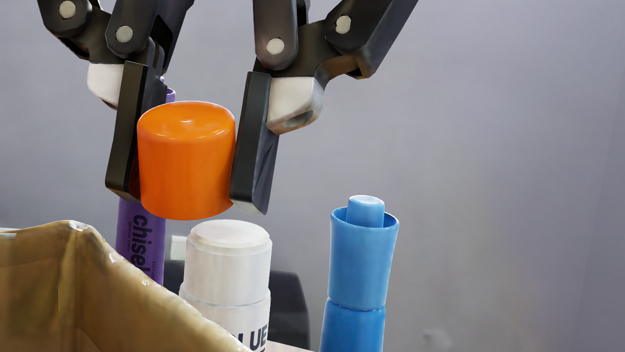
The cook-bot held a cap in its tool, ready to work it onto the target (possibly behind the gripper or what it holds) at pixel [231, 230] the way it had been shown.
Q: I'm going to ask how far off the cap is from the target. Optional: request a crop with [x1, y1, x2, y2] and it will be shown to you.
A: [60, 50, 350, 340]
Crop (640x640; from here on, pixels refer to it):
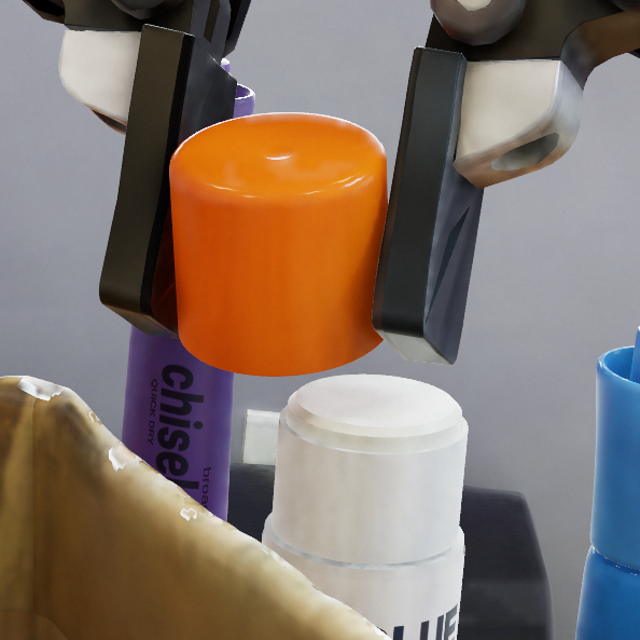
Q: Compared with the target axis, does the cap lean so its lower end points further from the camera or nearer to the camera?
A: Further
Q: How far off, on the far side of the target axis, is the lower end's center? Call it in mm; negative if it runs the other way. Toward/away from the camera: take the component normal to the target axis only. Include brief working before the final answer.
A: Lower end at [285, 327], target at [377, 398]
Gap along the axis ≈ 8.2 mm
Pushed straight on, it lands at [281, 386]
Its miss has a component of 5.6 px further from the camera
Scale that way ≈ 2.55 px/mm
Offset = 5.6 / 2.55 = 2.2 mm
So: 2.2
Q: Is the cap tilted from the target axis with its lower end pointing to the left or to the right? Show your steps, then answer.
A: Lower end at [285, 327]
20 mm back along its center line: [275, 187]
If it were straight, that would be at [294, 178]
The difference has a component of 17.8 px to the left
At about 7.89 px/mm, that's 17.8 / 7.89 = 2.3 mm
Its top leans asin(2.3 / 20) = 7° that way, so its lower end points to the right
So: Right
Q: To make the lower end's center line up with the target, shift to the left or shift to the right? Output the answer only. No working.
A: Right
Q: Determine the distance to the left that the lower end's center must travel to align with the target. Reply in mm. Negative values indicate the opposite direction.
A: -12.5
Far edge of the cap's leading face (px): [288, 279]
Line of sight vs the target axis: 71°
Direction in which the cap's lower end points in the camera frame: [0.02, 0.89, 0.45]
